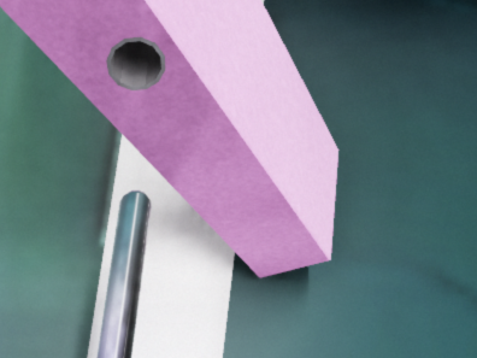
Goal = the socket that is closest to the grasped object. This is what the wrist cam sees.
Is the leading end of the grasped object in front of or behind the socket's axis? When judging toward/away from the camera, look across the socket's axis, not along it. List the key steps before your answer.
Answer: Leading end at (136,198), socket at (135,65)
Gap along the axis ≈ 23.4 mm
Pushed straight in, it lands at (151,84)
Its miss has a component of 17.2 px away from the viewer
Scale that way ≈ 4.84 px/mm
Offset = 17.2 / 4.84 = 3.6 mm
So: Behind
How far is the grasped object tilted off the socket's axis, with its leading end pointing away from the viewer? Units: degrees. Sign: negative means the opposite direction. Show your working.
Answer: Leading end at (136,198)
20 mm back along its center line: (122,297)
If it were straight, that would be at (122,302)
The difference has a component of 4.1 px toward the viewer
At about 2.65 px/mm, that's 4.1 / 2.65 = 1.5 mm
Its rear end leans asin(1.5 / 20) = 4° that way, so its leading end points away from the viewer
So: 4
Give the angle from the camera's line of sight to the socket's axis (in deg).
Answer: 44 deg
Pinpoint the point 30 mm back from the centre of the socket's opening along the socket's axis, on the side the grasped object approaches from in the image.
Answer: (115,217)
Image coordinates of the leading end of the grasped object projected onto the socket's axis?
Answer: (119,182)
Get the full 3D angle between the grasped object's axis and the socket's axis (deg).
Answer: 4 deg
